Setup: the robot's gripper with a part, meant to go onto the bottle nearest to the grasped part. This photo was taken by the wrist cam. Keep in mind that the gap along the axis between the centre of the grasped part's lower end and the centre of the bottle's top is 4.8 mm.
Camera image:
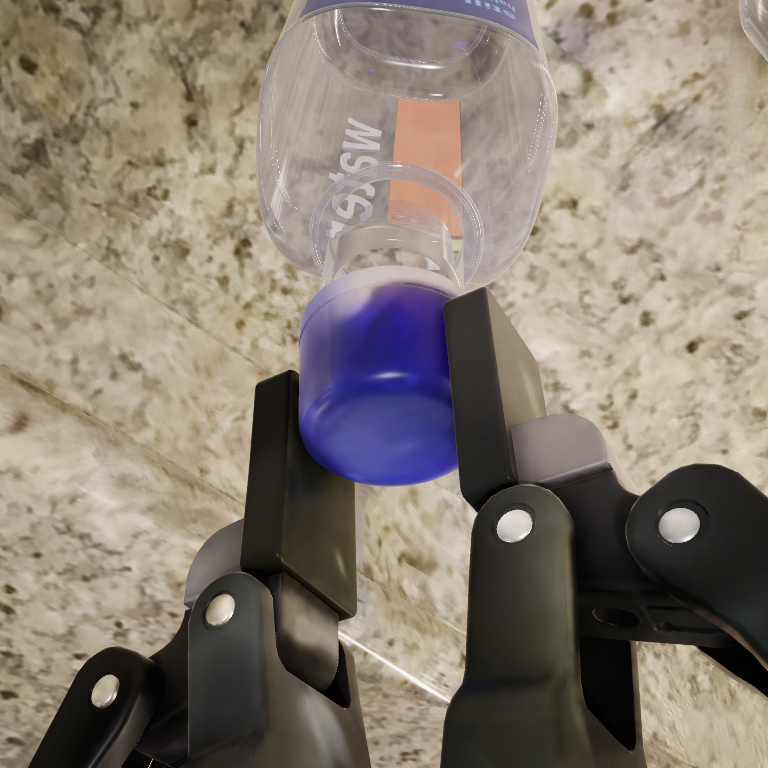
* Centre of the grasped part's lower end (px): [389, 331]
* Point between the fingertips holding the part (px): [397, 368]
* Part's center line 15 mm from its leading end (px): [393, 399]
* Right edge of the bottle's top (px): [465, 306]
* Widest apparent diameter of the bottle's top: 144 px
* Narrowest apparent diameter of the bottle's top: 119 px
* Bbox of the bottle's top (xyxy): [320, 238, 463, 357]
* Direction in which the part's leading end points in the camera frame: [-0.04, -0.76, 0.65]
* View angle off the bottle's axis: 35°
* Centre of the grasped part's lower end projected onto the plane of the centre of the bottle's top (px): [390, 314]
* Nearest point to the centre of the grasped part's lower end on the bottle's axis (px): [390, 317]
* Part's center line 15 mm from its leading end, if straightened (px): [385, 388]
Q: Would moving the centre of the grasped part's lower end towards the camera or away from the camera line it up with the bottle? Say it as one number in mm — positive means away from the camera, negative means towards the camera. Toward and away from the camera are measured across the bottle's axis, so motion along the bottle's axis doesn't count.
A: -3
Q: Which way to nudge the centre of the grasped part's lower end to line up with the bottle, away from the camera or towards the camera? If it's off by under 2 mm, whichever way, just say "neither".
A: Towards
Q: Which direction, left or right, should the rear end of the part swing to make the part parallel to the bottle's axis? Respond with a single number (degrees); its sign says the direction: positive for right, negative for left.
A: -6
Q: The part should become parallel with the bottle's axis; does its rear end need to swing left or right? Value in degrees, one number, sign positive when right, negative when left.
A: -6
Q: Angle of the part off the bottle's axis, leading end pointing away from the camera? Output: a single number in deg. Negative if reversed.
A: -9
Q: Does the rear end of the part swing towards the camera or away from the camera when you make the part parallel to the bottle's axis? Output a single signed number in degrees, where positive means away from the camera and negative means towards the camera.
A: -9
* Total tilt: 10°
